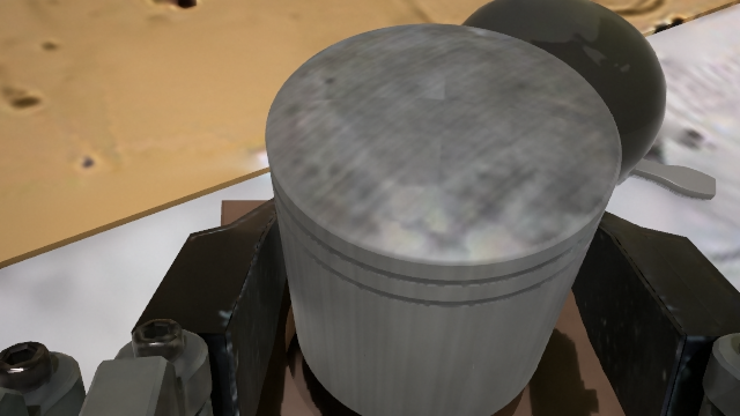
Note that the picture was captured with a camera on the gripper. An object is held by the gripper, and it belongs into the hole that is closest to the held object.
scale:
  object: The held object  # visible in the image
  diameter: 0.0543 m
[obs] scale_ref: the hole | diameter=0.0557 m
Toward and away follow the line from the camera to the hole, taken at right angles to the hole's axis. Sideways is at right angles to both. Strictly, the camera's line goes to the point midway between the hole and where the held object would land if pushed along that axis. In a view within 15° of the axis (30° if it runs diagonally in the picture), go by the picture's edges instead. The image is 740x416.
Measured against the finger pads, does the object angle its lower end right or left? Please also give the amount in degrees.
Left, 0.3 deg
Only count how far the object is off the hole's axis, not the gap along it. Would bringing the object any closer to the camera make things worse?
No
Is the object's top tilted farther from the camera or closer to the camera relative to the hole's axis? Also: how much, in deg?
Farther, 2.1 deg
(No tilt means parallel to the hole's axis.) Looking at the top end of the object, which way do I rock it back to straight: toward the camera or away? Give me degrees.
Toward the camera, 2.1°
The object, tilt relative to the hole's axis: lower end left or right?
Right
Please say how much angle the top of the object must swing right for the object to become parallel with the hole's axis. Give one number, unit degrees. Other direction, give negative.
8.8
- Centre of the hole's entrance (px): [409, 336]
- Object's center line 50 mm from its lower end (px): [439, 139]
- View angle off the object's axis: 32.3 deg
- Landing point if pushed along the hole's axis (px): [412, 325]
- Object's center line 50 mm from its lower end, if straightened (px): [482, 163]
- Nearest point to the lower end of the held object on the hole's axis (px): [416, 319]
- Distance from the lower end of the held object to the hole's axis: 2.8 mm
